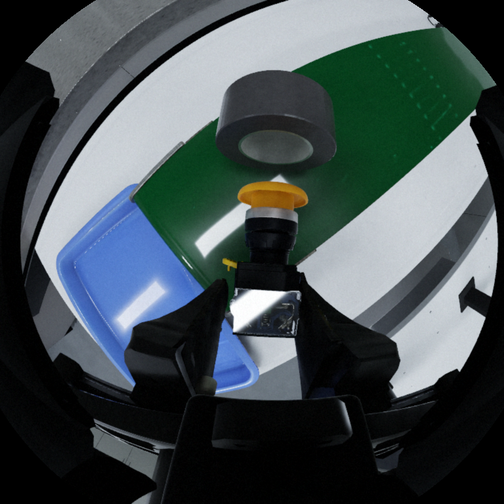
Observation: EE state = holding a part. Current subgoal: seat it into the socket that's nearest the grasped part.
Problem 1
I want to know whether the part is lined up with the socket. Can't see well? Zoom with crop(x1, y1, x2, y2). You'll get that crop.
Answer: crop(110, 80, 420, 390)
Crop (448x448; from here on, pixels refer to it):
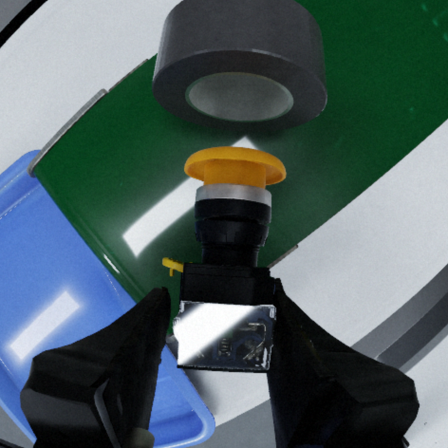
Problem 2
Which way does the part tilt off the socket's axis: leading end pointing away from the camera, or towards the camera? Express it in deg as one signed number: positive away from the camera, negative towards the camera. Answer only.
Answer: 2.8
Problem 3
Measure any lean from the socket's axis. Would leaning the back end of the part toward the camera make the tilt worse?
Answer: Yes
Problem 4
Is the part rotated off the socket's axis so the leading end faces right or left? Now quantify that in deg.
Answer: Left, 1.1°
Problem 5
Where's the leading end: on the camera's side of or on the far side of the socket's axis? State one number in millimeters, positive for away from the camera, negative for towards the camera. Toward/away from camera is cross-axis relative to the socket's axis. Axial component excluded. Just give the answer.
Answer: 3.6
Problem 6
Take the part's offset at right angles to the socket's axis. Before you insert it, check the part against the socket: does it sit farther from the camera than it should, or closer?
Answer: Farther
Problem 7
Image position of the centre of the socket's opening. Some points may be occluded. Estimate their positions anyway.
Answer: [239, 100]
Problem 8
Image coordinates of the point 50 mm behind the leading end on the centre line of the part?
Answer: [227, 294]
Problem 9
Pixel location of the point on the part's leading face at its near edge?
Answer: [236, 142]
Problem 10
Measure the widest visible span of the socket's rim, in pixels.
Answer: 100 px
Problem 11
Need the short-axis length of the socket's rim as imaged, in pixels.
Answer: 45 px
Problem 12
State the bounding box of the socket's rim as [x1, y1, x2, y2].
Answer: [189, 74, 289, 120]
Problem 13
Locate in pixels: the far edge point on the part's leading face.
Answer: [234, 173]
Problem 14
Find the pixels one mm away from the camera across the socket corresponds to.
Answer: 1.2
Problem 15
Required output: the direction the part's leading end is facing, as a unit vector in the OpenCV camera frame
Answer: [0.07, -1.00, 0.03]
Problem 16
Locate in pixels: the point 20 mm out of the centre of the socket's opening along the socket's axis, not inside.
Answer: [236, 147]
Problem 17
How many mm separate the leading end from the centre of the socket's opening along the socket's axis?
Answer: 23.8 mm
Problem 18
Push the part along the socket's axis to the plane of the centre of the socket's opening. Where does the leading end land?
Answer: [239, 104]
